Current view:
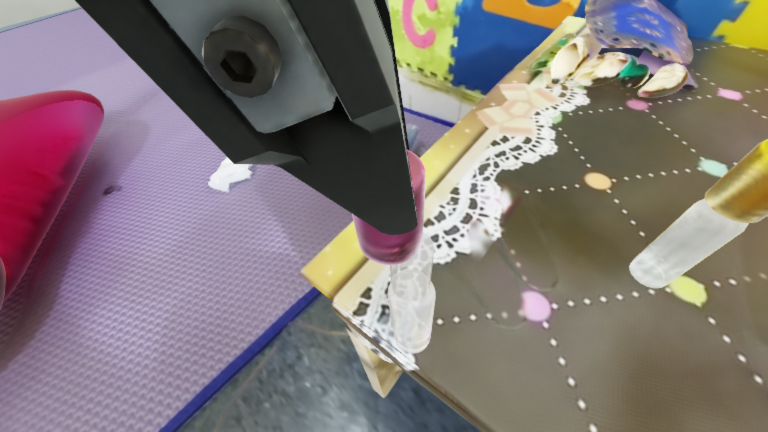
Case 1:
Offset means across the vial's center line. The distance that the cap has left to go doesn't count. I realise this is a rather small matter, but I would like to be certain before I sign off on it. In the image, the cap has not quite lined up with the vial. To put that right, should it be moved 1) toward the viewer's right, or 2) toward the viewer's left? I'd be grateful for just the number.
1
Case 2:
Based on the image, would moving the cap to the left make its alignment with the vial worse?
Yes
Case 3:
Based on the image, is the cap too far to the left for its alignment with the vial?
Yes
